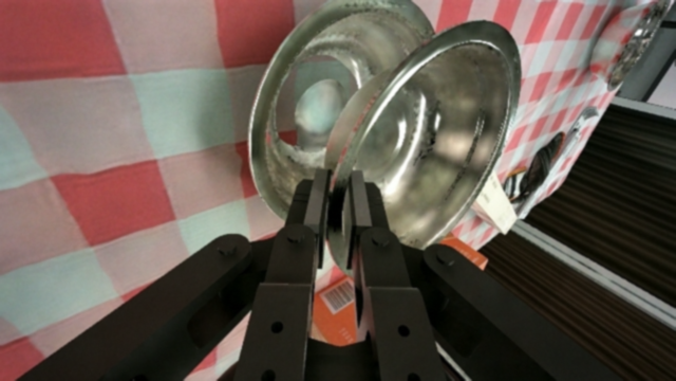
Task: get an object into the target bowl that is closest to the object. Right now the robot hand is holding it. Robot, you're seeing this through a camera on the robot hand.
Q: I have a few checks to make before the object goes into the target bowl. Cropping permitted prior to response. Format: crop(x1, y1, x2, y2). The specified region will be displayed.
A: crop(110, 0, 470, 360)
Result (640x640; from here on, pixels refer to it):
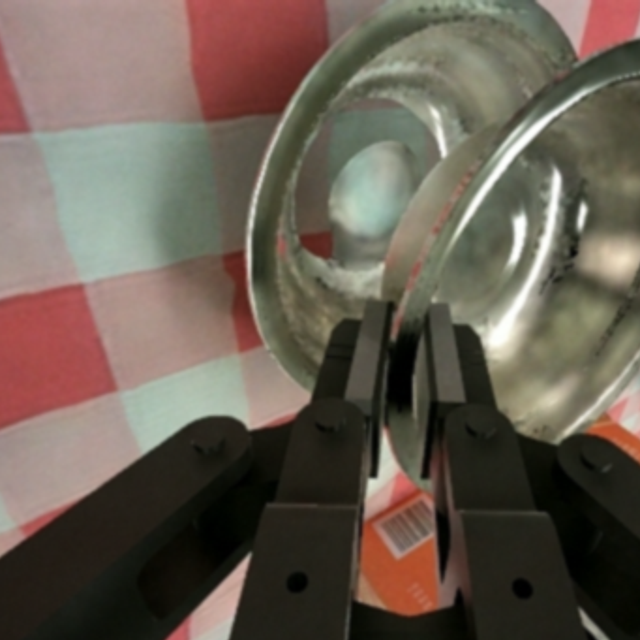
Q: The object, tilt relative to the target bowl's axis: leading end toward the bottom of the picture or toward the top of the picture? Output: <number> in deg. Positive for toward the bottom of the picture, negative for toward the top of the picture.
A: 0
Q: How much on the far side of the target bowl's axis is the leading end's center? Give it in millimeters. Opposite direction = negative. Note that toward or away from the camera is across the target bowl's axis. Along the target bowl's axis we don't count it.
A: 13.8
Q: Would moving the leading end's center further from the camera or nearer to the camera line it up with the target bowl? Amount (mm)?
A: 13.8 mm nearer
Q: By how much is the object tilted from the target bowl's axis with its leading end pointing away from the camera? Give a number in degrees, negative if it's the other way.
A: 0
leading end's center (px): (476, 252)
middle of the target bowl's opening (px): (448, 238)
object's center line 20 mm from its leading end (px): (519, 276)
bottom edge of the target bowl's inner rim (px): (362, 395)
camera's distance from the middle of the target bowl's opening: 16.6 cm
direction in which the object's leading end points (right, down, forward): [-0.59, -0.48, 0.65]
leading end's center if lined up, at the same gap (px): (451, 240)
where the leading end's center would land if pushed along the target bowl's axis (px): (472, 251)
